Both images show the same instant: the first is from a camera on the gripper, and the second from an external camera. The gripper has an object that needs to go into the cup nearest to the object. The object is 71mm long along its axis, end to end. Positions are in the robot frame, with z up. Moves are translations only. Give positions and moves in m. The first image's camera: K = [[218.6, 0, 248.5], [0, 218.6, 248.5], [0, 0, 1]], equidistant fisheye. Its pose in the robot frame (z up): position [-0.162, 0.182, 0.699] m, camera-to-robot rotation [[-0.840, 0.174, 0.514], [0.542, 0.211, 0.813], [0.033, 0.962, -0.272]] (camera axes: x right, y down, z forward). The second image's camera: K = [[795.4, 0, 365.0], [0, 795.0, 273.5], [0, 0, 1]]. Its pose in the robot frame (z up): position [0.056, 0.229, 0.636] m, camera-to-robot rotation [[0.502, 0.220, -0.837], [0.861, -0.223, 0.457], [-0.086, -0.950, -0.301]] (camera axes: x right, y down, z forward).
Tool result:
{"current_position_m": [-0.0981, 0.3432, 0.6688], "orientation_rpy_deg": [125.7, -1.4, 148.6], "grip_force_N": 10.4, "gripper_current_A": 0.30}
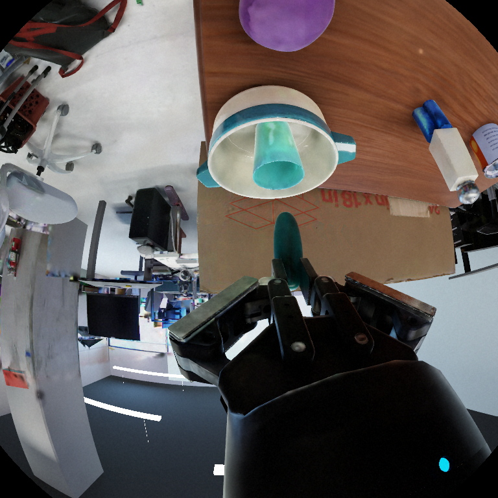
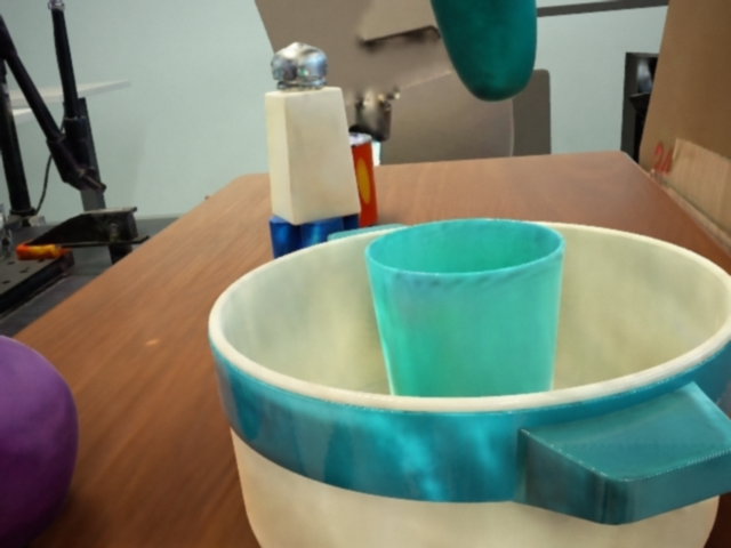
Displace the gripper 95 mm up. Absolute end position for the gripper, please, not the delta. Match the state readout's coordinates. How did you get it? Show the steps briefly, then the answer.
Now at [-0.0981, 0.3432, 0.6688]
Move by [0.0000, 0.0000, 0.0950]
x: -0.0981 + 0.0000 = -0.0981
y: 0.3432 + 0.0000 = 0.3432
z: 0.6688 + 0.0950 = 0.7638
Answer: [-0.0981, 0.3432, 0.7638]
